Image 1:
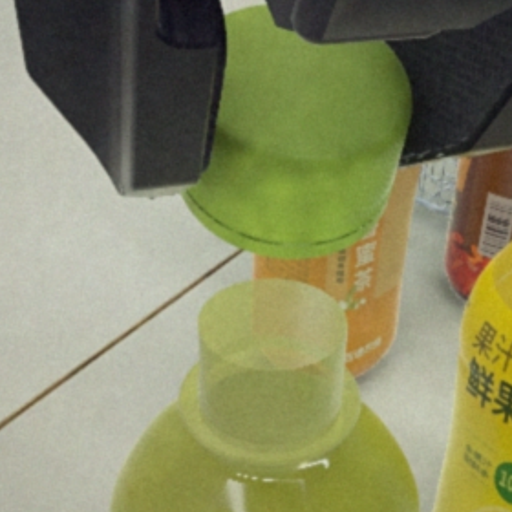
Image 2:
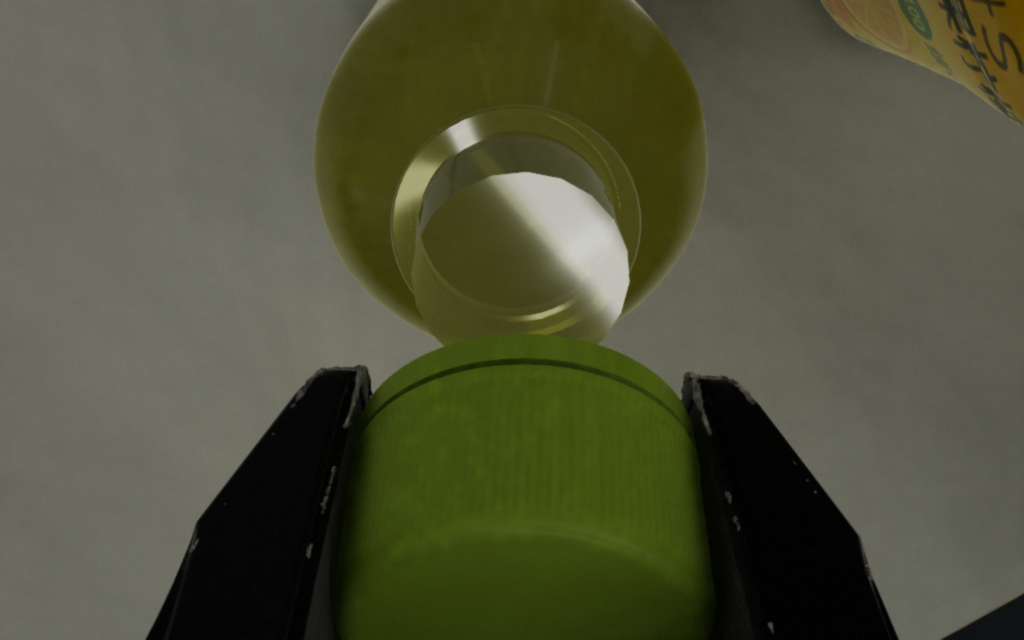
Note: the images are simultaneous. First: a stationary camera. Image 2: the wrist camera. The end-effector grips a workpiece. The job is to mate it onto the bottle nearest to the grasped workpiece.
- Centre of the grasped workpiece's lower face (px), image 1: (284, 175)
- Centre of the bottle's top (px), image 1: (273, 321)
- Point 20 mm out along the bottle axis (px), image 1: (276, 215)
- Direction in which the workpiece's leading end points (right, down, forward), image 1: [-0.17, 0.55, 0.81]
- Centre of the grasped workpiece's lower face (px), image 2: (524, 450)
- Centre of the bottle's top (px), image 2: (521, 278)
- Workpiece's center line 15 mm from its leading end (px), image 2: (523, 601)
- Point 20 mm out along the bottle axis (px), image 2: (527, 357)
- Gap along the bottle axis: 29.1 mm
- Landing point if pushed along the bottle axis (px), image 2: (516, 316)
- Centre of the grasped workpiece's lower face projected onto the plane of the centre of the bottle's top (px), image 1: (279, 339)

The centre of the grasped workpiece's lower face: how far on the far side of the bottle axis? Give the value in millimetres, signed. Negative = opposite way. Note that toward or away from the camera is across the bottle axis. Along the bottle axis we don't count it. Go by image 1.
-4.5

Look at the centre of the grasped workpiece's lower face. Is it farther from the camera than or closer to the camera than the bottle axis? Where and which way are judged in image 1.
Closer

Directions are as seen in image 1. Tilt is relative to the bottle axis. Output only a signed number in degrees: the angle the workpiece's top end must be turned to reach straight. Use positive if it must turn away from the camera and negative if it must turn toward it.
19
